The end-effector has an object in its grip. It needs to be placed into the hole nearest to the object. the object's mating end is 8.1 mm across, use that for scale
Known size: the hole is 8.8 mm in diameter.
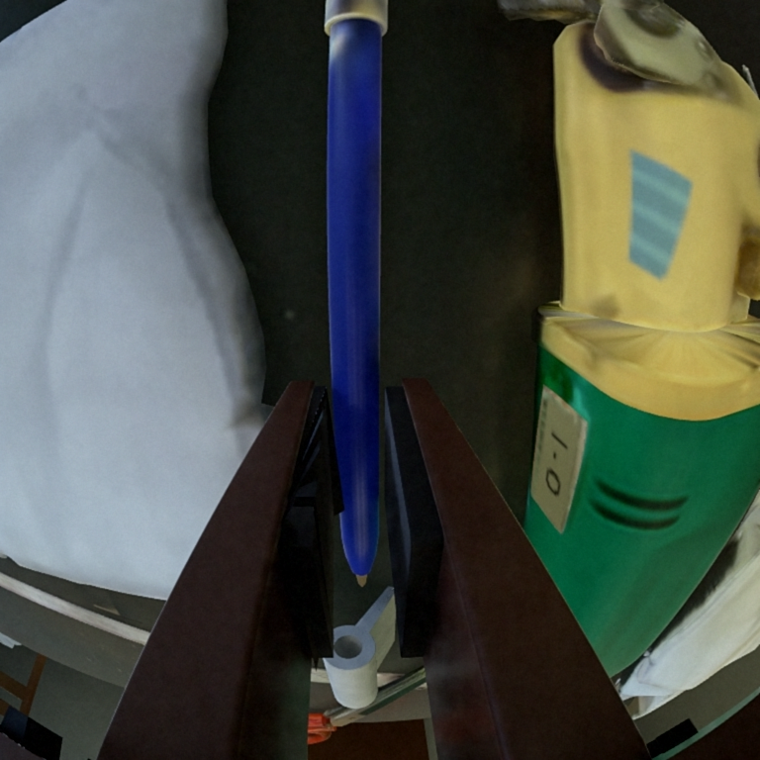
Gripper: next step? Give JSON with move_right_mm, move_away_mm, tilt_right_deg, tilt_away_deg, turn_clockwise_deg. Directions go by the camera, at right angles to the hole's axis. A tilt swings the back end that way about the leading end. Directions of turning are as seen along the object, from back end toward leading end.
{"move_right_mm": -5.7, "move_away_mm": -1.2, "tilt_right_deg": -1, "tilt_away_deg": 0, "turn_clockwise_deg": 0}

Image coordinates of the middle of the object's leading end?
(362, 587)

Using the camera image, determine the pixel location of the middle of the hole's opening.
(348, 646)

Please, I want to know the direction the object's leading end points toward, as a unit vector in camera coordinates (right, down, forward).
[0.00, 0.93, 0.38]

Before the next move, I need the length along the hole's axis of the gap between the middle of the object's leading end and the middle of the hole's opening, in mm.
31.2

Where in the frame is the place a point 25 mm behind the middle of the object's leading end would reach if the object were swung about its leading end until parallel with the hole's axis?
(357, 518)

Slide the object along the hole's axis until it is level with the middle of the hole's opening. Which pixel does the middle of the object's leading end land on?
(366, 642)
